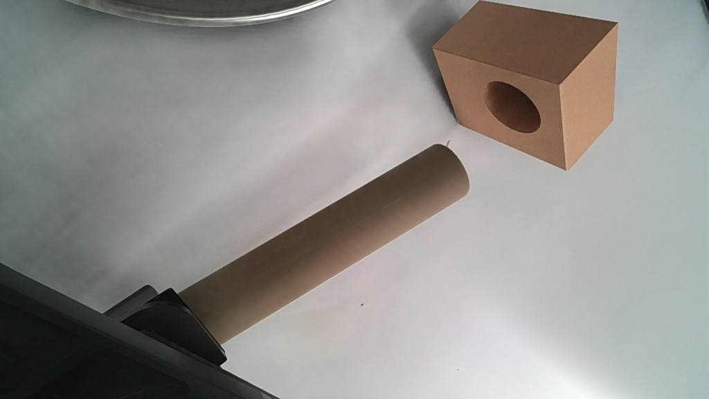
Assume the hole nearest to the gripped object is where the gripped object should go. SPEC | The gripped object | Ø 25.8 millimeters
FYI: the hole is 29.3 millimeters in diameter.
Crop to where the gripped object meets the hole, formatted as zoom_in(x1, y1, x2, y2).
zoom_in(210, 39, 570, 399)
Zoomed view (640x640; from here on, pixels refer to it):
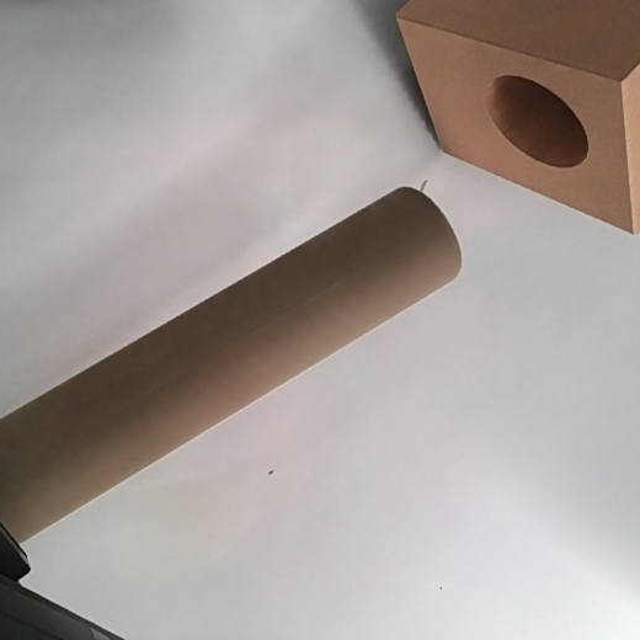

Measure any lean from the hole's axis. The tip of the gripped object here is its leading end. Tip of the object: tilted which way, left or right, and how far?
15.1° to the right

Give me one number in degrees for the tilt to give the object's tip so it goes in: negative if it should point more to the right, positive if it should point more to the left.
+15.1°

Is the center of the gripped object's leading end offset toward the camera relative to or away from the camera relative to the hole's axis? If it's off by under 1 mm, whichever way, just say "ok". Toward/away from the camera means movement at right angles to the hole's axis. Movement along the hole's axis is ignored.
Away

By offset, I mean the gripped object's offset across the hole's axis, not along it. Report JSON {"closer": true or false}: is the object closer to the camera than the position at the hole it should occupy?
{"closer": false}

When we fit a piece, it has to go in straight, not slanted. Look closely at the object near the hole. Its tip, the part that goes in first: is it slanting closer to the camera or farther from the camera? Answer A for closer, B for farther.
B

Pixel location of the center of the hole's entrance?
(534, 123)

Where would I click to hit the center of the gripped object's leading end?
(433, 229)

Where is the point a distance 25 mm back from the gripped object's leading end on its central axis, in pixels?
(345, 281)

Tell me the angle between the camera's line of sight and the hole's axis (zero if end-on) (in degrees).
59.8

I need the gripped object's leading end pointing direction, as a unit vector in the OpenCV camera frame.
[0.86, -0.50, 0.14]

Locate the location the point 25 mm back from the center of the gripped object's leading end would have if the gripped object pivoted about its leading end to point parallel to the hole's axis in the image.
(363, 304)

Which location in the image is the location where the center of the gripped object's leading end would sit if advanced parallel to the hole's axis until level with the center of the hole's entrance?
(531, 125)

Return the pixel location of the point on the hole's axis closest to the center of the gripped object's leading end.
(435, 228)

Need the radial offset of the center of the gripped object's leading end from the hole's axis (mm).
2
